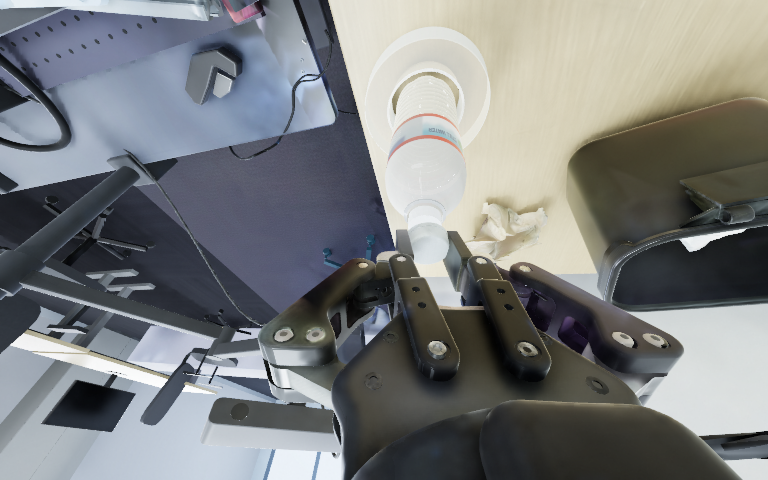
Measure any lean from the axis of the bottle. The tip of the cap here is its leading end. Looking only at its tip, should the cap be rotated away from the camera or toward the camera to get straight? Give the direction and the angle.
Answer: Toward the camera, 5°

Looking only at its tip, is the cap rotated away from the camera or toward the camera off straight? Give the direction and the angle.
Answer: Away from the camera, 5°

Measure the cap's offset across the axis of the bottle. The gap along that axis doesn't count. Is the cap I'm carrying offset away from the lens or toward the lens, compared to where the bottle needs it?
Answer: It's offset away from the lens.

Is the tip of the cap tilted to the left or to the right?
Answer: The tip is tilted to the left.

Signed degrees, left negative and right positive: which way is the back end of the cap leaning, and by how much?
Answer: +6°

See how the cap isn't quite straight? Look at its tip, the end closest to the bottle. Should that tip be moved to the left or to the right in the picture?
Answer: Right
